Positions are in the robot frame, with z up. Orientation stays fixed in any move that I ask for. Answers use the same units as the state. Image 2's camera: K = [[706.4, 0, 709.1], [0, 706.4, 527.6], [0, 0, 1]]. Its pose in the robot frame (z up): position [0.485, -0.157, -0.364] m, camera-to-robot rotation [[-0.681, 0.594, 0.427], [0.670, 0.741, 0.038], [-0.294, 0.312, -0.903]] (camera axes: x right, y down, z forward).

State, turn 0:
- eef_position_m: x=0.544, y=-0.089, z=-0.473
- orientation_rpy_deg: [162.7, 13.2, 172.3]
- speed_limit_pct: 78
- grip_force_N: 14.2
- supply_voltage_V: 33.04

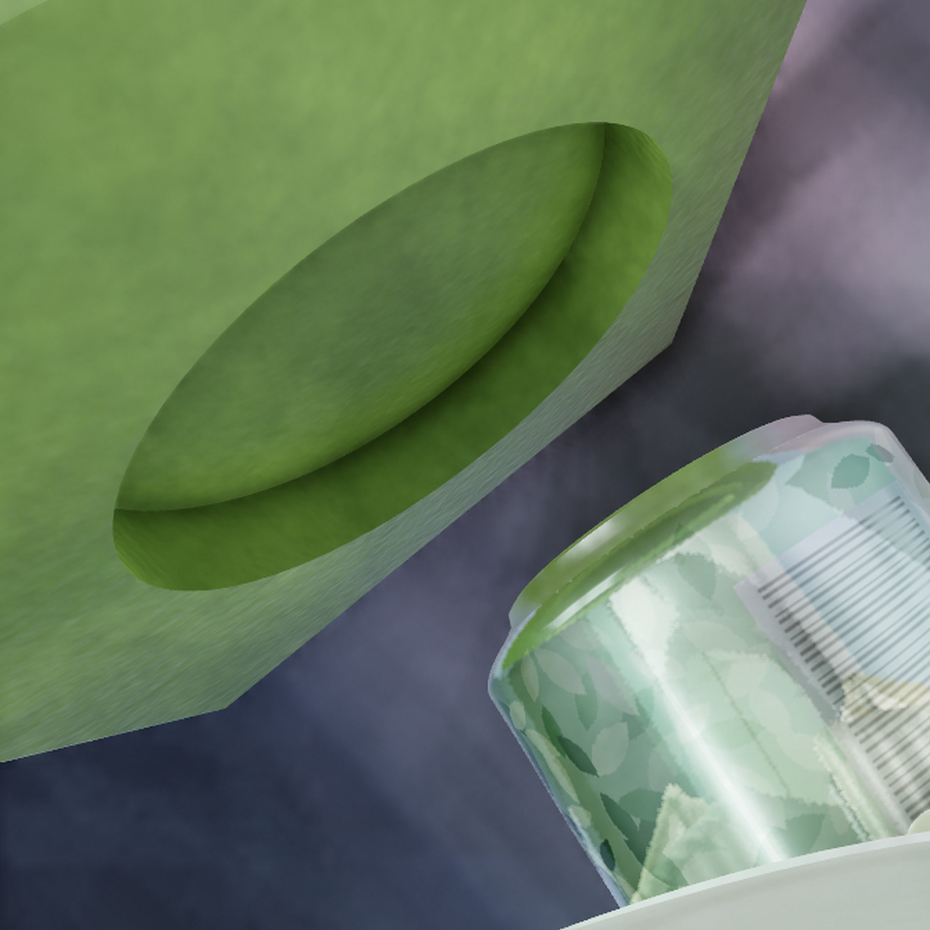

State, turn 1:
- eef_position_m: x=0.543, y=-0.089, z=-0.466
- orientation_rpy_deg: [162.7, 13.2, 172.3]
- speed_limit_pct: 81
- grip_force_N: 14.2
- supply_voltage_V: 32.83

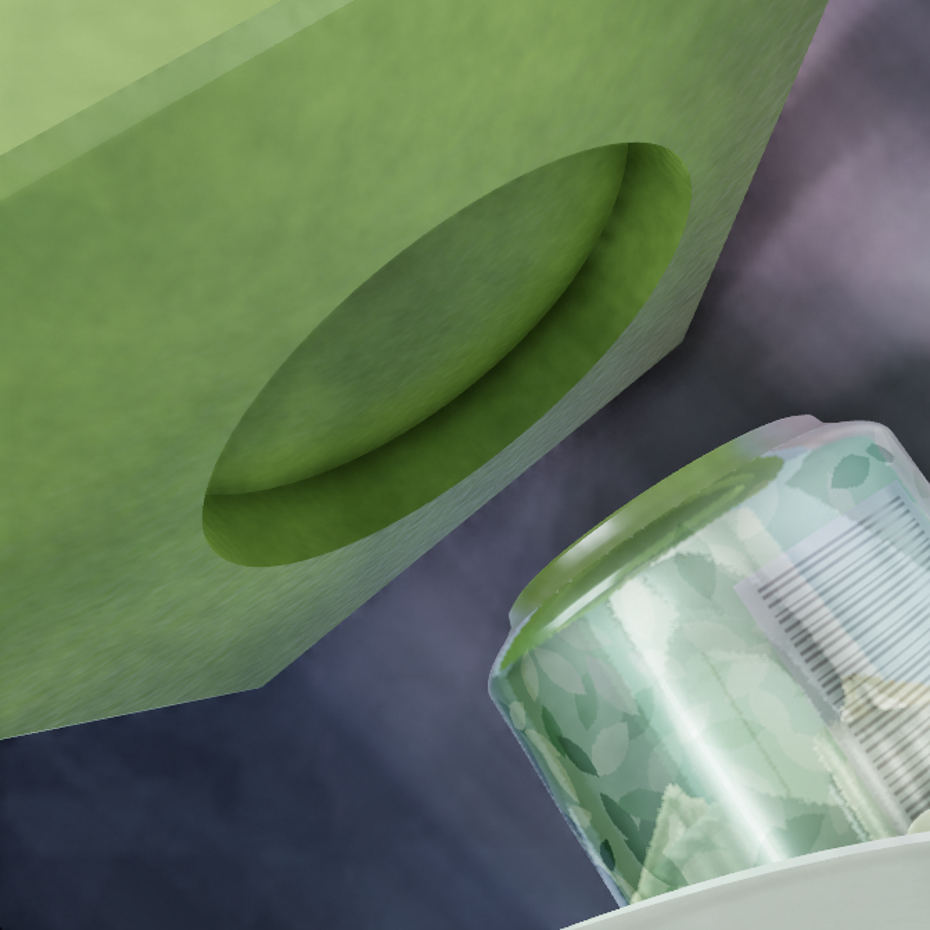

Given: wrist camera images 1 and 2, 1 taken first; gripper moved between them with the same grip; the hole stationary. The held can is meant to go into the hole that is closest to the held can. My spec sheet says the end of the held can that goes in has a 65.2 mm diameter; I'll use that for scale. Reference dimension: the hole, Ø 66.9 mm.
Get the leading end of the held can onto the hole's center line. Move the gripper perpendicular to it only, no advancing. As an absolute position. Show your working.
Now at x=0.543, y=-0.089, z=-0.466
Move by x=-0.003, y=0.000, z=0.016
x: 0.543 - 0.003 = 0.540
y: -0.089 + 0.000 = -0.089
z: -0.466 + 0.016 = -0.450
=> x=0.540, y=-0.089, z=-0.450

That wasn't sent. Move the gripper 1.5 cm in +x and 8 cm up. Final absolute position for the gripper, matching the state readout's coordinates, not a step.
x=0.558, y=-0.089, z=-0.386

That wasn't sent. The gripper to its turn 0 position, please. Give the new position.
x=0.544, y=-0.089, z=-0.473

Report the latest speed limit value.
81%
